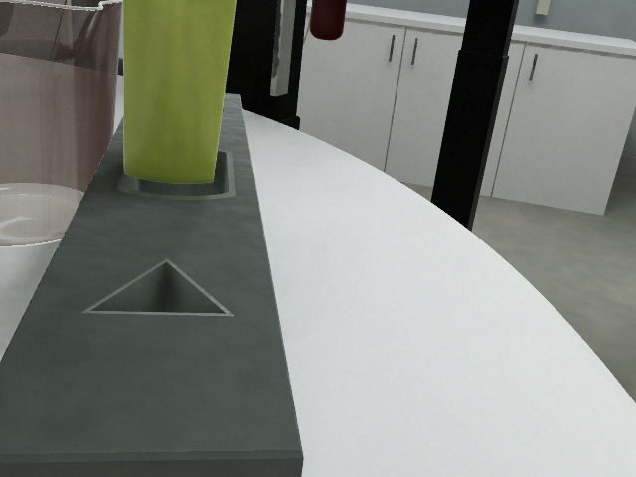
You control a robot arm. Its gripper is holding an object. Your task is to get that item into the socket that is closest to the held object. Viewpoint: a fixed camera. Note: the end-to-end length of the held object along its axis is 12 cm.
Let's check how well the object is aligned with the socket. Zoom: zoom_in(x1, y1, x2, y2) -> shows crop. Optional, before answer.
zoom_in(20, 0, 340, 320)
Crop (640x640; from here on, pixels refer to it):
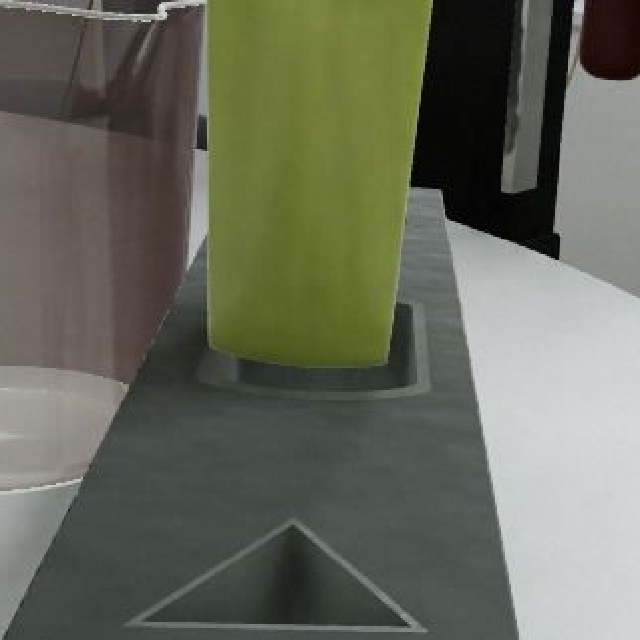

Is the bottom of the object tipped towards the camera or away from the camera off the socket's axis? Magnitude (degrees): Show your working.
If it were straight, the object would be seen about 72° from end-on
It's seen about 74° from end-on
Its tail end leans 74 - 72 = 2° away from the camera, so its bottom points towards the camera
Final answer: towards, 2 degrees

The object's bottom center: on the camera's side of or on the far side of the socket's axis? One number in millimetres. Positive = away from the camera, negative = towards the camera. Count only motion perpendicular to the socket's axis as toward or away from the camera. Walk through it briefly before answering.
Bottom at [303, 333], socket at [320, 336]
Gap along the axis ≈ 1.2 mm
Pushed straight in, it lands at [303, 342]
Its miss has a component of 6.7 px towards the camera
Scale that way ≈ 2.33 px/mm
Offset = 6.7 / 2.33 = 2.9 mm
Final answer: -2.9

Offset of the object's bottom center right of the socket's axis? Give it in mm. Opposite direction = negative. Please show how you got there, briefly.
Bottom at [303, 333], socket at [320, 336]
Gap along the axis ≈ 1.2 mm
Pushed straight in, it lands at [303, 342]
Its miss has a component of 17.0 px left
Scale that way ≈ 7.54 px/mm
Offset = 17.0 / 7.54 = 2.3 mm
Final answer: -2.3

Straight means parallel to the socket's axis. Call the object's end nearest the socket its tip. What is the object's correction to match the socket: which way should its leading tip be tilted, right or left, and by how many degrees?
Right, 2 degrees

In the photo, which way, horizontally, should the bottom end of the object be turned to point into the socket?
Right

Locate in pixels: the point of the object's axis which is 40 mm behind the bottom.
[323, 22]

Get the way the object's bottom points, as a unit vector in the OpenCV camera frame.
[-0.14, 0.93, 0.35]

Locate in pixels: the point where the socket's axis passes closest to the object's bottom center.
[320, 327]

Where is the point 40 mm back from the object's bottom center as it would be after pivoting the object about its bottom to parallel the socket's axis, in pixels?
[310, 21]

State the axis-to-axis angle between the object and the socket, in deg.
3 degrees
